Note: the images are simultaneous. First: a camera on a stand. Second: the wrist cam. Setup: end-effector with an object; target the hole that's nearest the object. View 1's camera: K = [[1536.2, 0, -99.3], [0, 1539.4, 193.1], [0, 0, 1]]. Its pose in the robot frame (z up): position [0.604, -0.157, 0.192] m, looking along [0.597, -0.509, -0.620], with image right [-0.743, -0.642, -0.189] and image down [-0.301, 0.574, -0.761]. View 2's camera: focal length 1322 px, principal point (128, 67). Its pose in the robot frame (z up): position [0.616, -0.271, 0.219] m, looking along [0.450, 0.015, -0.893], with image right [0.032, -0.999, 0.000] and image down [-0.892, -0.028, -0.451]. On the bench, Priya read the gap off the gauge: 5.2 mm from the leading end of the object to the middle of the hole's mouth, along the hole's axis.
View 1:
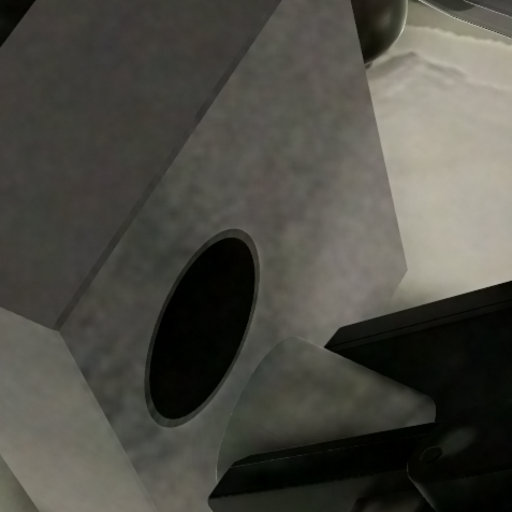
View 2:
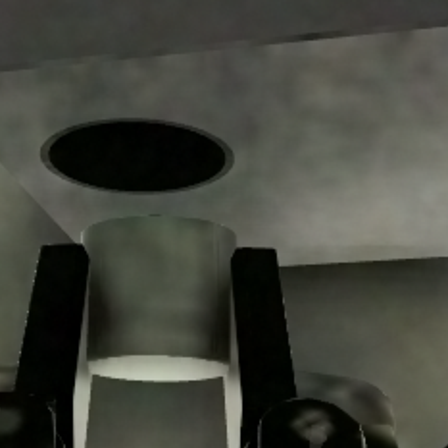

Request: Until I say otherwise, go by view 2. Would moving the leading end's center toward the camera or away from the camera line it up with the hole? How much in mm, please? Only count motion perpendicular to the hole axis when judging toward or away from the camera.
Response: Toward, 16 mm

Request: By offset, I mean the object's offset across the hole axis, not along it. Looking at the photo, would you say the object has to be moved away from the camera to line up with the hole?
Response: No

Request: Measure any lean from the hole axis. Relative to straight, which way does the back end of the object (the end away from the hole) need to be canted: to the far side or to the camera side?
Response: Camera side

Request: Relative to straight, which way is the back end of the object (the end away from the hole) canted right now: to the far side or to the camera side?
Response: Far side
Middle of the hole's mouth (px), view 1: (204, 329)
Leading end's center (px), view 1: (261, 414)
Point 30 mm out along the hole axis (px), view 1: (431, 422)
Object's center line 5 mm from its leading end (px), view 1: (295, 431)
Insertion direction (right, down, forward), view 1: [-0.74, -0.30, 0.60]
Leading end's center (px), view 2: (159, 236)
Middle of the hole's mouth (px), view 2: (136, 158)
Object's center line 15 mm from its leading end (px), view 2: (157, 340)
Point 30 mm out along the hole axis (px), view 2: (130, 379)
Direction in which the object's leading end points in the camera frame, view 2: [0.02, -0.92, 0.38]
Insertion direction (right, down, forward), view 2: [0.03, -0.89, 0.45]
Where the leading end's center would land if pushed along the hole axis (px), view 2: (159, 202)
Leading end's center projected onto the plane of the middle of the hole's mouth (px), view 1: (226, 399)

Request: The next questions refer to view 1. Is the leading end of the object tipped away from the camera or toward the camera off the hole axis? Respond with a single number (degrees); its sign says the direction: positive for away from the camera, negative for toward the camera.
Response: -4

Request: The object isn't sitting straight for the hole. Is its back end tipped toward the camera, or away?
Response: Away

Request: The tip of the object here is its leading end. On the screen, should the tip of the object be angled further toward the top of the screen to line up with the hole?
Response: No

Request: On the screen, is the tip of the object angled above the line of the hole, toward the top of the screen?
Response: Yes
